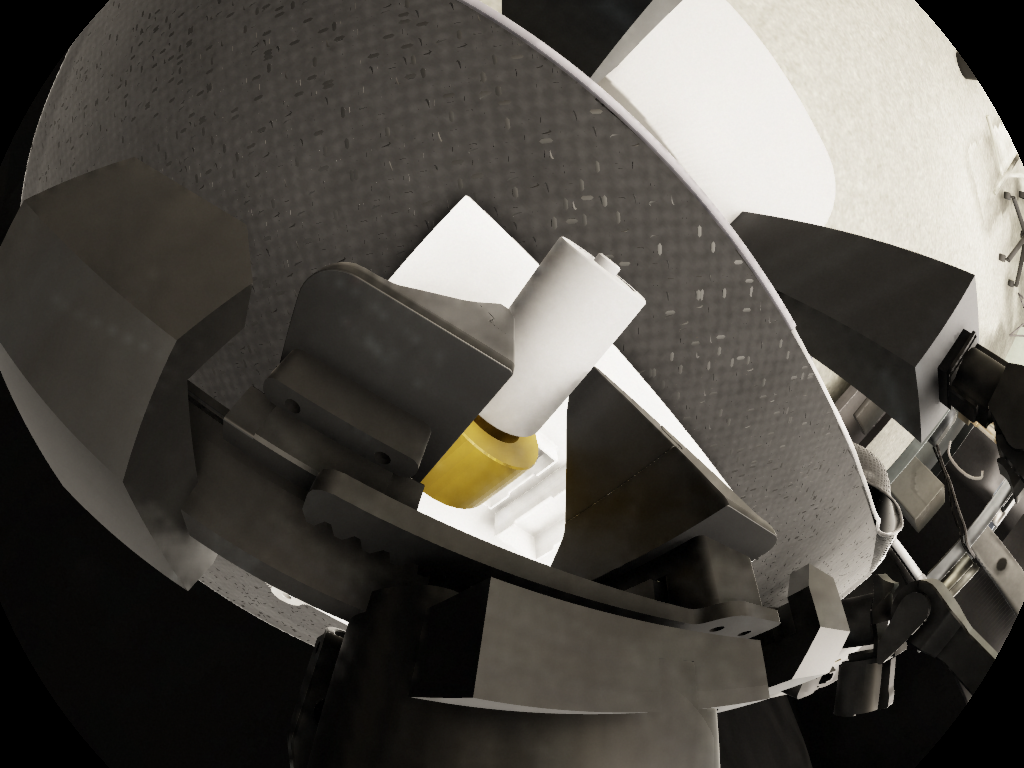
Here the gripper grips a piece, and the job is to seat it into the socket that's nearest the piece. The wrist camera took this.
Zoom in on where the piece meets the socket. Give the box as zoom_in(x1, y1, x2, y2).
zoom_in(360, 190, 670, 500)
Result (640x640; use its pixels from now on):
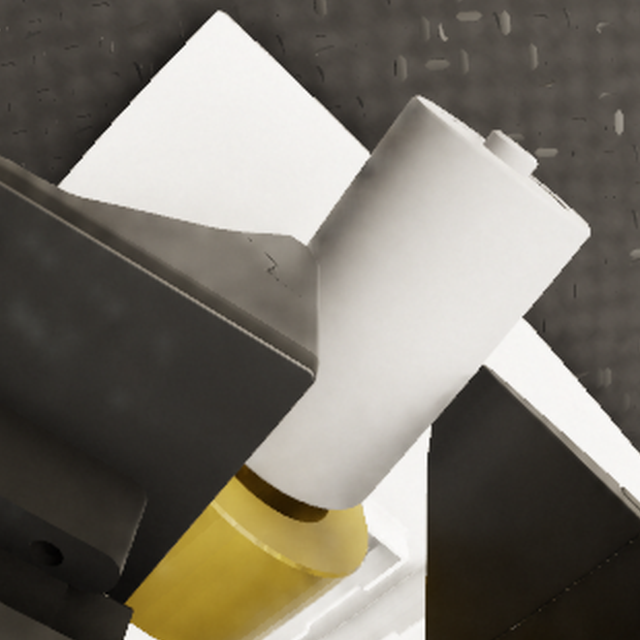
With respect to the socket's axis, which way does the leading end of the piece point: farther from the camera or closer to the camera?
Farther
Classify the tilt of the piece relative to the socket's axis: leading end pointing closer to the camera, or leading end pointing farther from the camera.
Farther
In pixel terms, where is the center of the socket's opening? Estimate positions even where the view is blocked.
(261,441)
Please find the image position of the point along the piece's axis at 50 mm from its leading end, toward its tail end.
(471,203)
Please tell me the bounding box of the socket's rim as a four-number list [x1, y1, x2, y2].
[186, 366, 330, 522]
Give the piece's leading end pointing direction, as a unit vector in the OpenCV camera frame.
[-0.55, 0.72, 0.42]
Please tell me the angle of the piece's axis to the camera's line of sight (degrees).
62°
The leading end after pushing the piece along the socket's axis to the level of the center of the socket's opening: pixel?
(272,454)
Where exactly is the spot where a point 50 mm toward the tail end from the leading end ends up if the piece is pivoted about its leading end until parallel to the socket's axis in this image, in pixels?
(514,241)
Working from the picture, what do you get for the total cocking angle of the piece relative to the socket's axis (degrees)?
12°
